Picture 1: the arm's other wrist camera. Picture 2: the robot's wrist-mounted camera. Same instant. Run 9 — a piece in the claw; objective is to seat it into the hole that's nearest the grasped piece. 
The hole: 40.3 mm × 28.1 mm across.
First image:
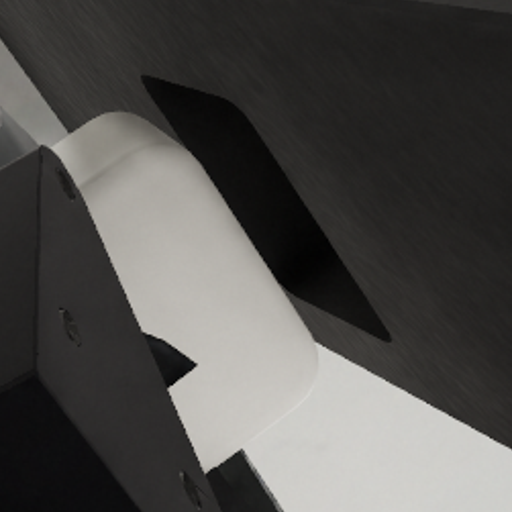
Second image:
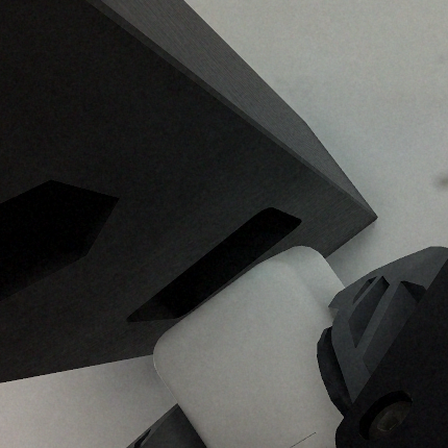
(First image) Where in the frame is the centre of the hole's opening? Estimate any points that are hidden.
(263, 206)

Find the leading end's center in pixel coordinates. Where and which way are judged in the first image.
(231, 229)

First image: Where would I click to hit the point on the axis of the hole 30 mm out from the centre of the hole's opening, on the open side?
(87, 366)

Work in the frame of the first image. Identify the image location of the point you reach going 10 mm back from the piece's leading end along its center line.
(167, 275)

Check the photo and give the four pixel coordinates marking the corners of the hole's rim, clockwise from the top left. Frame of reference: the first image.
(133, 71), (237, 102), (400, 349), (283, 290)

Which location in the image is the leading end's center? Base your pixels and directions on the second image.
(228, 289)

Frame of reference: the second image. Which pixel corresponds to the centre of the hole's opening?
(219, 268)

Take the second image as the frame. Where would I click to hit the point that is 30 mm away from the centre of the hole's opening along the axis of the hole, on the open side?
(293, 382)

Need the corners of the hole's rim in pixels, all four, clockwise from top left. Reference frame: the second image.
(119, 323), (267, 205), (305, 221), (181, 318)

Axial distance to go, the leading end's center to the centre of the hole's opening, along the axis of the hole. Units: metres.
0.005 m

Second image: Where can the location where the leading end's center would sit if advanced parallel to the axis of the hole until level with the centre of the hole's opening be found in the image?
(215, 270)

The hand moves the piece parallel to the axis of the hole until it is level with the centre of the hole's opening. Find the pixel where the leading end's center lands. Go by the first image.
(261, 202)

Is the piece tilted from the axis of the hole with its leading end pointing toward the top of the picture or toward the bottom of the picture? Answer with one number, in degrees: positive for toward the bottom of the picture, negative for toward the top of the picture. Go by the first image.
7

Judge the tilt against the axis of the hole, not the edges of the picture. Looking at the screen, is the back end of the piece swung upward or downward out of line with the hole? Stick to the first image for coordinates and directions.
upward

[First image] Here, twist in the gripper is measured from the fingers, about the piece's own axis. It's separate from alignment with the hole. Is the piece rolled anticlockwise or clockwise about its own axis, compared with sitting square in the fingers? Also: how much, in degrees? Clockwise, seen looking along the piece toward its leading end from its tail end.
7° anticlockwise

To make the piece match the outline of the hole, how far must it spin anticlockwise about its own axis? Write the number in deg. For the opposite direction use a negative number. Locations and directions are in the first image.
-6

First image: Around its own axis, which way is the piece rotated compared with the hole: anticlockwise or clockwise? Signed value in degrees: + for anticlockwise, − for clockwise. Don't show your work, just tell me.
6

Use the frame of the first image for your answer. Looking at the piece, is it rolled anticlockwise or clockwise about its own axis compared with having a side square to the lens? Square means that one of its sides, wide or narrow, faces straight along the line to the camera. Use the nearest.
clockwise

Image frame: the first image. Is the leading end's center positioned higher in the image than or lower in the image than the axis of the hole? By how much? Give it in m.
0.001 m higher

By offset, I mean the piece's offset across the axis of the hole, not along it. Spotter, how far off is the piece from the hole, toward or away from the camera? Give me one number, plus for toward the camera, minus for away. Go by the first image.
+1 mm

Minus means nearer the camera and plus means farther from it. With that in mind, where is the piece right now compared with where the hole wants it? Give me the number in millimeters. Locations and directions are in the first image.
-1 mm

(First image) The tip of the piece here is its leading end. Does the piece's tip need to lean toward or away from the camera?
It needs to lean away from the camera.

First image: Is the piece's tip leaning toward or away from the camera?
It's leaning toward the camera.

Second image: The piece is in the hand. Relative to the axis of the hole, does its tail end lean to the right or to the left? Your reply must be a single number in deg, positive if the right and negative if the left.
1

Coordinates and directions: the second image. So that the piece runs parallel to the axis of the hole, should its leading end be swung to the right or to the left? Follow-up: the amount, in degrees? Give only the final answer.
1° right
